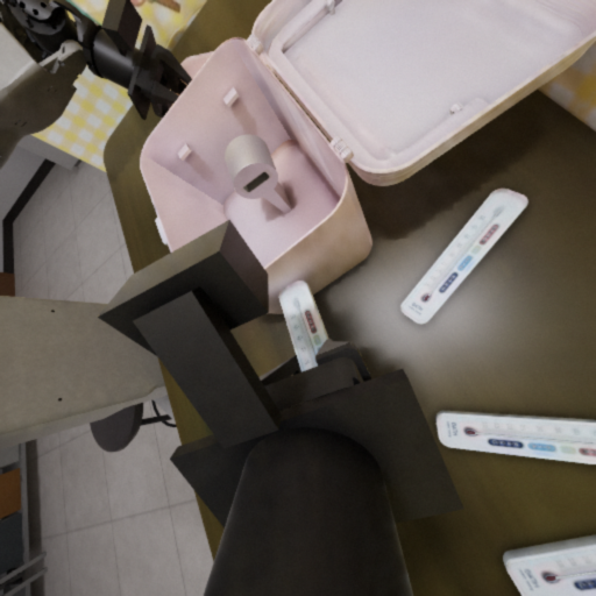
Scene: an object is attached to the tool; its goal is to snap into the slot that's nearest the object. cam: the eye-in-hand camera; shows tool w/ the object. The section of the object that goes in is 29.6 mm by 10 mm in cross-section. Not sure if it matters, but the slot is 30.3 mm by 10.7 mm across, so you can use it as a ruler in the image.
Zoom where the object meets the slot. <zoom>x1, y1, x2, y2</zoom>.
<zoom>90, 150, 340, 400</zoom>
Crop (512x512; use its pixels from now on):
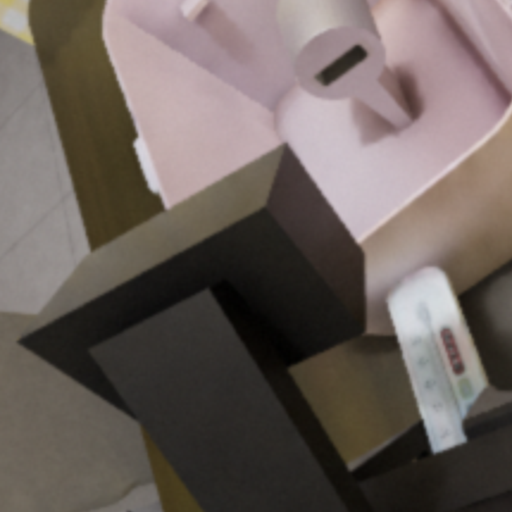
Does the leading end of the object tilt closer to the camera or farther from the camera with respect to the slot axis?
farther
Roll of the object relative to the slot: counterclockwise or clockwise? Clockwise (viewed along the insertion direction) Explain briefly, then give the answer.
Across its leading end, its midline runs from (393, 287) to (435, 267)
Matched to the slot, that would run from (395, 288) to (433, 265)
So it's rolled about 10° clockwise
Answer: clockwise
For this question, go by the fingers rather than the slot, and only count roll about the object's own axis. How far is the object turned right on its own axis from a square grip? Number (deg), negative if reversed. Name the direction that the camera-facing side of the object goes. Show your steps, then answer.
Across its leading end, its midline runs from (393, 287) to (435, 267)
Square in the fingers, that would run from (393, 287) to (435, 267)
So it's rolled about 0°
Answer: 0
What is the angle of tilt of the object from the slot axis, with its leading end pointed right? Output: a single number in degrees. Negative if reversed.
0
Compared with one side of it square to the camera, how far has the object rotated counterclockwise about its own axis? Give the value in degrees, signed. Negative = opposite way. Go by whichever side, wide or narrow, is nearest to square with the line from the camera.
13
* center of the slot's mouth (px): (341, 66)
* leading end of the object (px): (414, 277)
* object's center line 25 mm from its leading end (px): (430, 324)
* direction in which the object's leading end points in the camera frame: [-0.29, -0.85, 0.43]
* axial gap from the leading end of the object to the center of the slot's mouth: 122.8 mm
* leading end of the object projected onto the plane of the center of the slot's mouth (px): (342, 69)
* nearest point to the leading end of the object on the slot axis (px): (413, 275)
